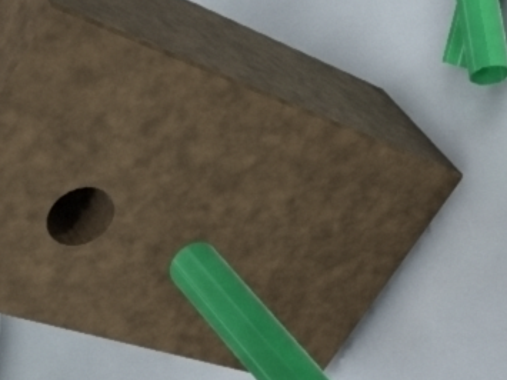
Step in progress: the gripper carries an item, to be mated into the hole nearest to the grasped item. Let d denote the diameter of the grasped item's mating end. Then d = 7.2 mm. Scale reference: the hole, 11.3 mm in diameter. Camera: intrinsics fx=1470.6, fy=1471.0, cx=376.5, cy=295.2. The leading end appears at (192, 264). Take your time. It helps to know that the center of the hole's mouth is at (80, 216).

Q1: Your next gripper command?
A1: Tilt the item's back end 5° to the left, pivoting on its leading end. Shift the item 10 mm to the left and 10 mm away from the viewer. Then push it straight in.
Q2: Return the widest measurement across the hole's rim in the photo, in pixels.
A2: 72 px
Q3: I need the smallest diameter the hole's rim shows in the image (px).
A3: 54 px
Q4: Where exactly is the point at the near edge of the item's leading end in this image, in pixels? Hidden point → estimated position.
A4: (183, 248)
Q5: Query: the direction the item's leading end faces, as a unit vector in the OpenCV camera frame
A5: [-0.55, -0.56, 0.62]
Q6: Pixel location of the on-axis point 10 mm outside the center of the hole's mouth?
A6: (103, 253)
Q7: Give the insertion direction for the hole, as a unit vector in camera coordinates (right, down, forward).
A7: [-0.47, -0.60, 0.65]
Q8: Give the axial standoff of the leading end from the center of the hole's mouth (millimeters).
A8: 33 mm
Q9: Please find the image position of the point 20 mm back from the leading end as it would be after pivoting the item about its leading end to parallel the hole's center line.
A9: (252, 352)
